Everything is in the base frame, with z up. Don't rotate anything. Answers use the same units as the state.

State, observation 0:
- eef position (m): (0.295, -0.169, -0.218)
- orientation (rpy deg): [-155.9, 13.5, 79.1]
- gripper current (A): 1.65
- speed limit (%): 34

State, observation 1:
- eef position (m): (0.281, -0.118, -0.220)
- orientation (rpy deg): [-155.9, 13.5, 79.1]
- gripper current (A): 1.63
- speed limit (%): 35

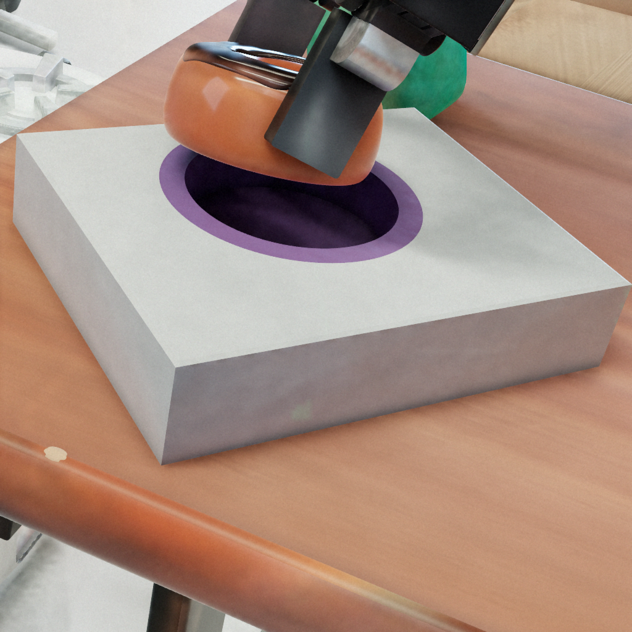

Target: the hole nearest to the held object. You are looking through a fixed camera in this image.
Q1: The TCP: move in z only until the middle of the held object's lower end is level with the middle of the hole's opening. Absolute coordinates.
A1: (0.281, -0.118, -0.228)
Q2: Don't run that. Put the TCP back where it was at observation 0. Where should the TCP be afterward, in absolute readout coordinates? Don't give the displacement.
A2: (0.295, -0.169, -0.218)
